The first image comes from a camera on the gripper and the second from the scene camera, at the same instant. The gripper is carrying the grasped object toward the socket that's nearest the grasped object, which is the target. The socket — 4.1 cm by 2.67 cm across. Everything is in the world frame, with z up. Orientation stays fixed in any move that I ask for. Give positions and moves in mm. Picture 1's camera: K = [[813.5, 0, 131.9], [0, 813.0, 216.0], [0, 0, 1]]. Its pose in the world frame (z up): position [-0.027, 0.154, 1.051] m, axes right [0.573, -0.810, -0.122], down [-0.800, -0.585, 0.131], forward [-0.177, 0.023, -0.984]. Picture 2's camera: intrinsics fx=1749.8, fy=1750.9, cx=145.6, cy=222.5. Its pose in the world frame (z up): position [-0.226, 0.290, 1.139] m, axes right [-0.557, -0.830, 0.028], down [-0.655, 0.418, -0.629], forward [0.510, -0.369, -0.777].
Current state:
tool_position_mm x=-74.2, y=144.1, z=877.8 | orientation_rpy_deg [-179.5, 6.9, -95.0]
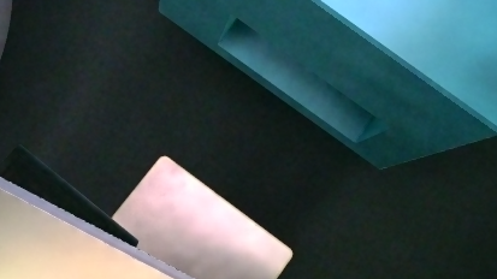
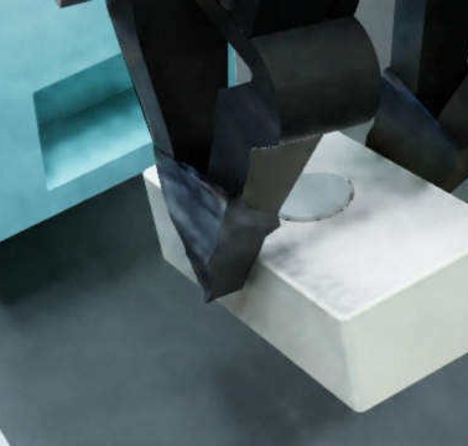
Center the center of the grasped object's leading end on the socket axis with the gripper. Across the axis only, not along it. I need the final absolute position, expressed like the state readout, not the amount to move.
x=-74.2, y=146.9, z=877.9
